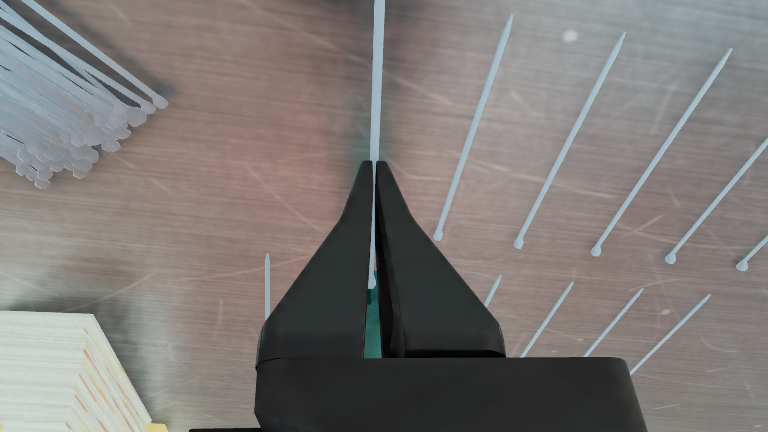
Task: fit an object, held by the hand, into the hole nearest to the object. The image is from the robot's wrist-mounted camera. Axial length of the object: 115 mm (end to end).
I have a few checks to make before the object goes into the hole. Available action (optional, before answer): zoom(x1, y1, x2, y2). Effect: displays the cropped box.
zoom(330, 230, 430, 330)
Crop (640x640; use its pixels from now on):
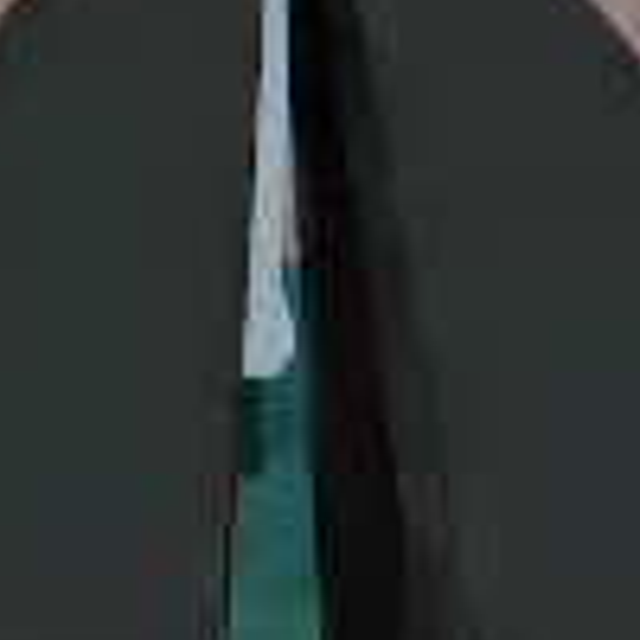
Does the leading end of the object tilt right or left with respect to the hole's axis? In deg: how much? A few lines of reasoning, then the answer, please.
Leading end at [254, 364]
20 mm back along its center line: [262, 129]
If it were straight, that would be at [260, 147]
The difference has a component of 2.0 px right
At about 17.68 px/mm, that's 2.0 / 17.68 = 0.1 mm
Its back end leans asin(0.1 / 20) = 0° that way
Answer: 0°
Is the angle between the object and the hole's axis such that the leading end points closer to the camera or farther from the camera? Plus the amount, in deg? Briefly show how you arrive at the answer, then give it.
If it were straight, the object would be seen about 37° from end-on
It's seen about 41° from end-on
Its back end leans 41 - 37 = 4° farther from the camera, so its leading end points closer to the camera
Answer: 4° closer
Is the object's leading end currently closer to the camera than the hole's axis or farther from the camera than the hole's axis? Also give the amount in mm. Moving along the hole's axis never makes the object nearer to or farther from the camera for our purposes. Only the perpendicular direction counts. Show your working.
Leading end at [254, 364], hole at [215, 415]
Gap along the axis ≈ 3.1 mm
Pushed straight in, it lands at [253, 394]
Its miss has a component of 21.9 px farther from the camera
Scale that way ≈ 13.29 px/mm
Offset = 21.9 / 13.29 = 1.6 mm
Answer: 1.6 mm farther
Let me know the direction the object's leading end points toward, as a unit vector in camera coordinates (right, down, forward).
[-0.04, 0.76, 0.65]
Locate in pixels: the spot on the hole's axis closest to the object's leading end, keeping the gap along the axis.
[215, 385]
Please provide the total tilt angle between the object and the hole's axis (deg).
4
